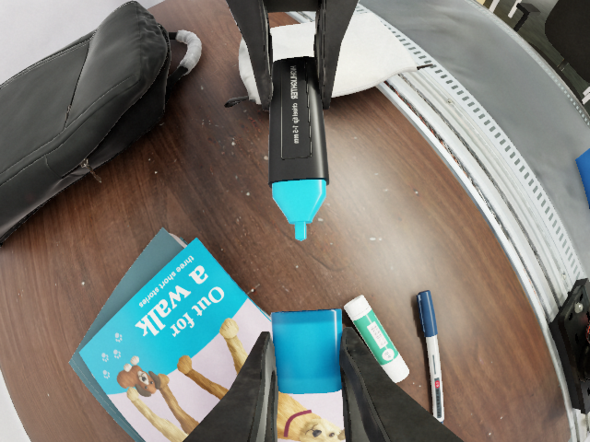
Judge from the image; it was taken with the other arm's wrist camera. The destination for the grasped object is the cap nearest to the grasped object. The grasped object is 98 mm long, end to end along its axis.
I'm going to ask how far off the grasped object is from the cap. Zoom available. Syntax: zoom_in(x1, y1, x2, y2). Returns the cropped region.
zoom_in(230, 160, 440, 370)
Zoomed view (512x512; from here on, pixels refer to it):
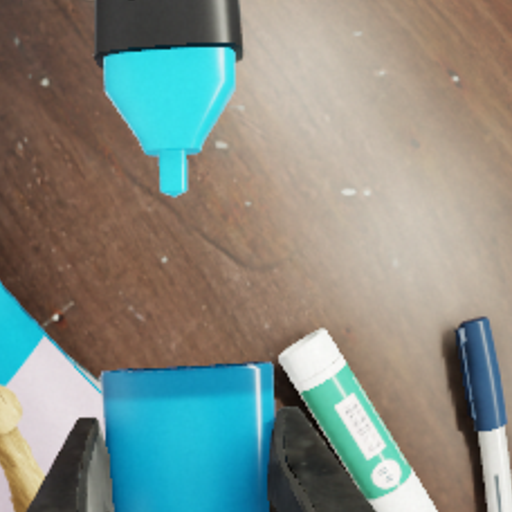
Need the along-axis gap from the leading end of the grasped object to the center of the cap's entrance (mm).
29.4 mm
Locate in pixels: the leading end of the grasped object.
(173, 196)
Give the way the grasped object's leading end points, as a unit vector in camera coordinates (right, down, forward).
[0.03, 0.98, -0.19]
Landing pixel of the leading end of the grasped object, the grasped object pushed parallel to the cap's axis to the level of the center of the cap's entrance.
(183, 366)
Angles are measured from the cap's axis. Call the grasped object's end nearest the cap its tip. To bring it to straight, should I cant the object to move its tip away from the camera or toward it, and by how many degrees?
Tip toward the camera, 7°
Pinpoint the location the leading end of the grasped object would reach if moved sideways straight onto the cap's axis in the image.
(177, 188)
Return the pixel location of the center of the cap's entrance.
(187, 368)
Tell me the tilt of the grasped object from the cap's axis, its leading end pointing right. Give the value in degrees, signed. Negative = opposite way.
-1
